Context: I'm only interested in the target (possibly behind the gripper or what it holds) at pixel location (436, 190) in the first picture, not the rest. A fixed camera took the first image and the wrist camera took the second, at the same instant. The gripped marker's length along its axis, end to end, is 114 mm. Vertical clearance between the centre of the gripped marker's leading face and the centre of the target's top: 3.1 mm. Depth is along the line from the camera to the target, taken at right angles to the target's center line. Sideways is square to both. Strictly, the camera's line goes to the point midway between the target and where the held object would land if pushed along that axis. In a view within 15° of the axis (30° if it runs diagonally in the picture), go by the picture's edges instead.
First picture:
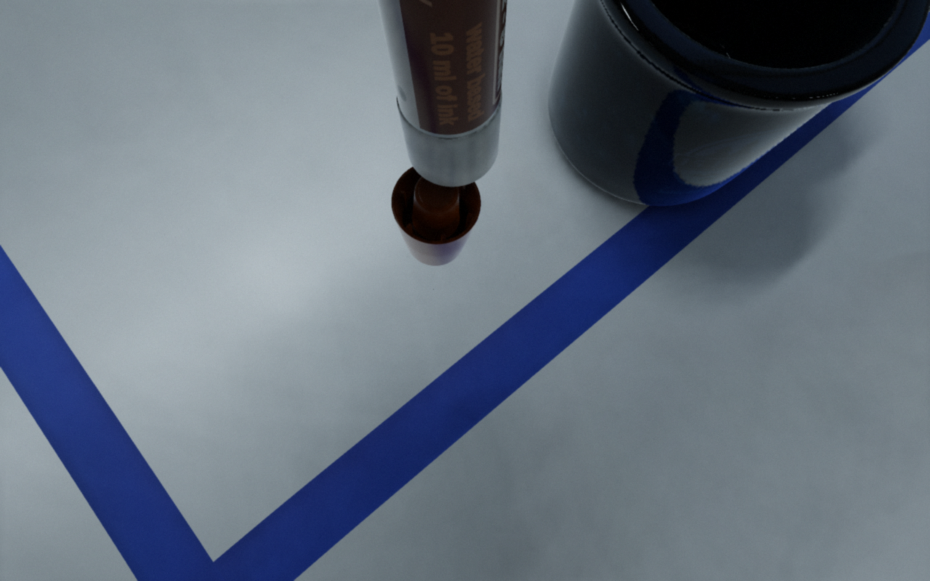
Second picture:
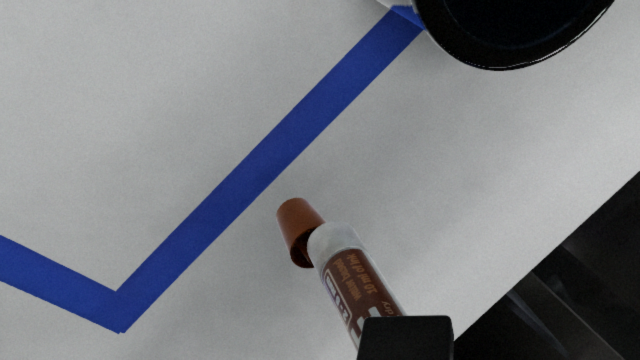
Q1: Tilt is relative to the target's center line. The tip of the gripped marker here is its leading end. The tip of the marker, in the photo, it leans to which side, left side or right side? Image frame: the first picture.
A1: right
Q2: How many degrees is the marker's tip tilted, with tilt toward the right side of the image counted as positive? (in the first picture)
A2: 5°
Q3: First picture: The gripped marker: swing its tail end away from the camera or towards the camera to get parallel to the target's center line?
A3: Towards
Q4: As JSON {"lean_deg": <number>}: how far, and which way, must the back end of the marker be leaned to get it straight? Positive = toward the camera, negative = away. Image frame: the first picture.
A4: {"lean_deg": 4}
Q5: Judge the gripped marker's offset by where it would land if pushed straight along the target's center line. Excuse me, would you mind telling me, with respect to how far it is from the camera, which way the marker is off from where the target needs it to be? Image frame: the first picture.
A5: Too far from the camera
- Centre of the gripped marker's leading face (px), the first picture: [452, 147]
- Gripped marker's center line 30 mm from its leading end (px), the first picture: [444, 31]
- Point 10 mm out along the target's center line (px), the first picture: [437, 167]
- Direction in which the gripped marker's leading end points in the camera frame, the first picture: [0.02, 0.31, 0.95]
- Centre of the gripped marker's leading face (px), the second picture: [331, 242]
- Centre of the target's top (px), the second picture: [320, 257]
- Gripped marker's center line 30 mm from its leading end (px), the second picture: [362, 297]
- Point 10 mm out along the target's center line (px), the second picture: [331, 274]
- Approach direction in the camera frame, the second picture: [-0.36, -0.50, 0.79]
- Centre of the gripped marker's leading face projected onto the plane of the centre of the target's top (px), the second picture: [328, 237]
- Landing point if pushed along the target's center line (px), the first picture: [452, 154]
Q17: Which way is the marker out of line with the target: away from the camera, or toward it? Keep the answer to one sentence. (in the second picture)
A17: It is out of line toward the camera.
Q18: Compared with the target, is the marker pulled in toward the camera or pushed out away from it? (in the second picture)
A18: Pulled in
